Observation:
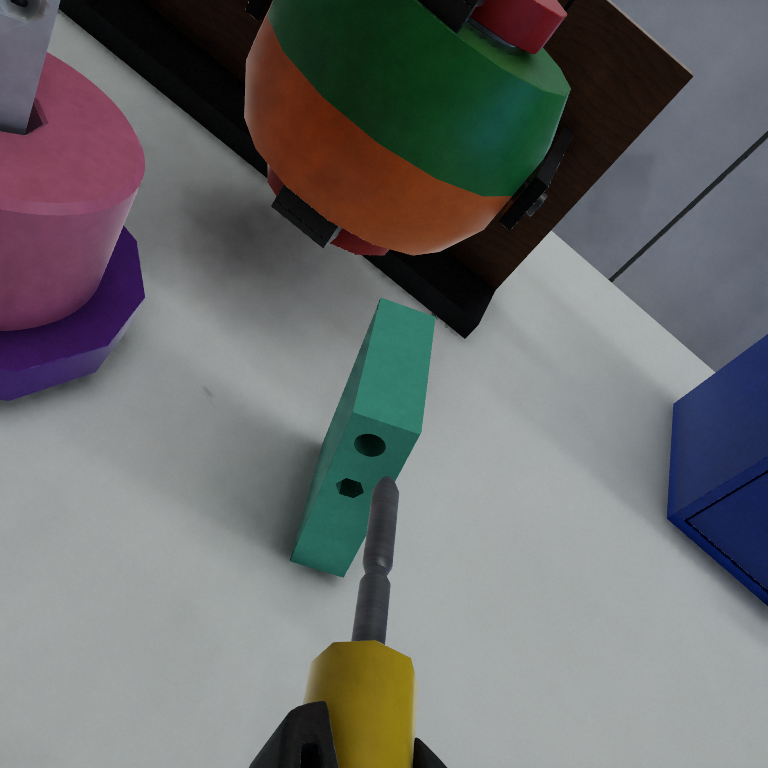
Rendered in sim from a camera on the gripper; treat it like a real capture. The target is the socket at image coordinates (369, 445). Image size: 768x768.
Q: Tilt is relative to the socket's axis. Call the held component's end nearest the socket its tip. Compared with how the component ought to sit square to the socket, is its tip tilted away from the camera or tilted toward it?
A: Away from the camera
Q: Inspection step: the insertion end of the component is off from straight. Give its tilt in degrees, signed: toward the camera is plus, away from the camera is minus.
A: -6°
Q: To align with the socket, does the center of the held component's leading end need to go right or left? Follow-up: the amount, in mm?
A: Left, 5.7 mm
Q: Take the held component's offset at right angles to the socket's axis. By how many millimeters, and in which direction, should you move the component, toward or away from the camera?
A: 6.8 mm away from the camera
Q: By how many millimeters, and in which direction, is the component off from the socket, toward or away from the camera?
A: 6.8 mm toward the camera
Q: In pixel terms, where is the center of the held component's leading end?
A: (387, 481)
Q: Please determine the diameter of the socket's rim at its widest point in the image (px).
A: 32 px
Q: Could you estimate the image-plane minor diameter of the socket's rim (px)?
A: 22 px
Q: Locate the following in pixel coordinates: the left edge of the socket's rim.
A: (354, 442)
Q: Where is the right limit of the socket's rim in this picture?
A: (385, 448)
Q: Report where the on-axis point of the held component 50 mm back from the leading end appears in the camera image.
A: (363, 684)
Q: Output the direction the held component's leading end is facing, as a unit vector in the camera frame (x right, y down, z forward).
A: [0.08, -0.55, 0.83]
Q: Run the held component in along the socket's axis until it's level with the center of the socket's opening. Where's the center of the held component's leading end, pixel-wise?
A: (395, 430)
